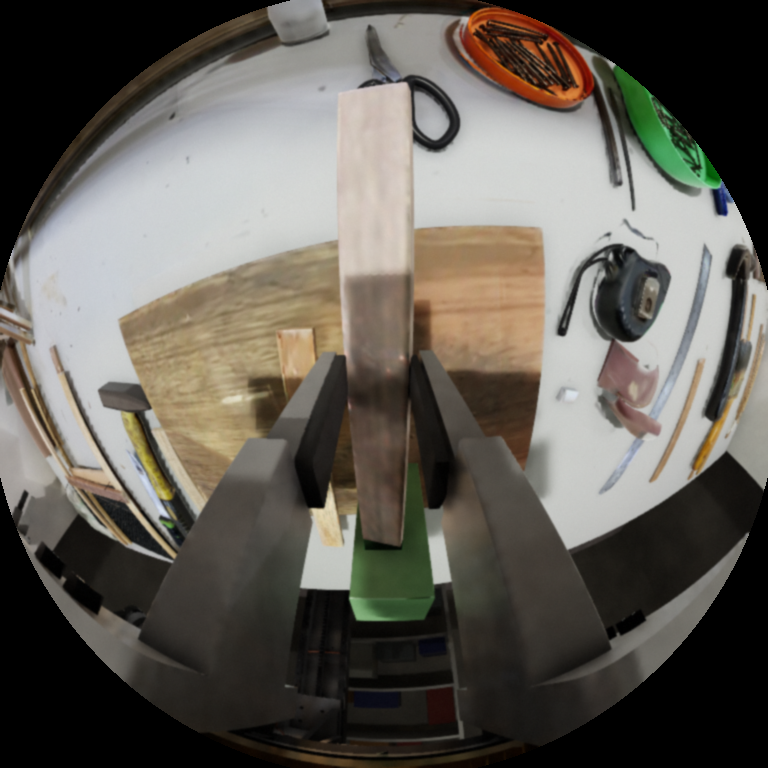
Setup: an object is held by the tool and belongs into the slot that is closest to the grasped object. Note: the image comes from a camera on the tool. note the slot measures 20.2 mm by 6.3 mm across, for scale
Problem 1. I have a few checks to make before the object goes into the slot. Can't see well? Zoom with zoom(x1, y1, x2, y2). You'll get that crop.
zoom(280, 460, 420, 600)
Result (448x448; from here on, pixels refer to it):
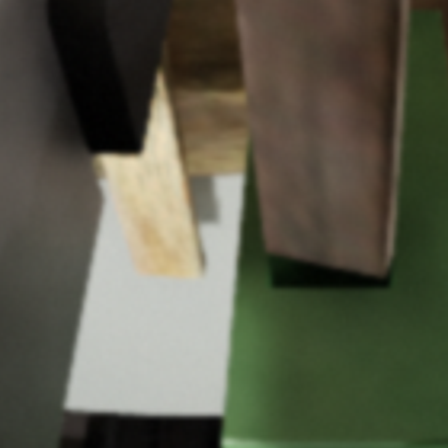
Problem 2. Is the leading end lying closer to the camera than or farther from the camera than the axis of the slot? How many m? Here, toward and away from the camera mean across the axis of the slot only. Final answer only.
farther, 0.0017 m
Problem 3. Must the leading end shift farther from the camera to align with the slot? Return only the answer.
no
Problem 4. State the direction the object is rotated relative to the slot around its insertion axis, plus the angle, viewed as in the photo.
clockwise, 15°
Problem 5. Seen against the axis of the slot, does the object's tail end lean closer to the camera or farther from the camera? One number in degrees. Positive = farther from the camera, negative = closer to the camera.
0
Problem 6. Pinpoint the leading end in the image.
(329, 252)
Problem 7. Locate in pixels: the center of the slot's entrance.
(331, 272)
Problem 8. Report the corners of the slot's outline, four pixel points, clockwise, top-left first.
(268, 255), (394, 255), (395, 287), (266, 287)
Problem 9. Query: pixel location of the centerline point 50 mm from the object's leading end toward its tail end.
(322, 36)
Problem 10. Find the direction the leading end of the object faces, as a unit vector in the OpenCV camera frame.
[0.01, 0.90, 0.45]
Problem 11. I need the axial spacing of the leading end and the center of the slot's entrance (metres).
0.0035 m
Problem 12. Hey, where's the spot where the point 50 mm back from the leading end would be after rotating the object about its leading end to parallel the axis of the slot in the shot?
(328, 33)
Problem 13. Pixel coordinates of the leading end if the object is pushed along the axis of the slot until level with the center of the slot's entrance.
(329, 263)
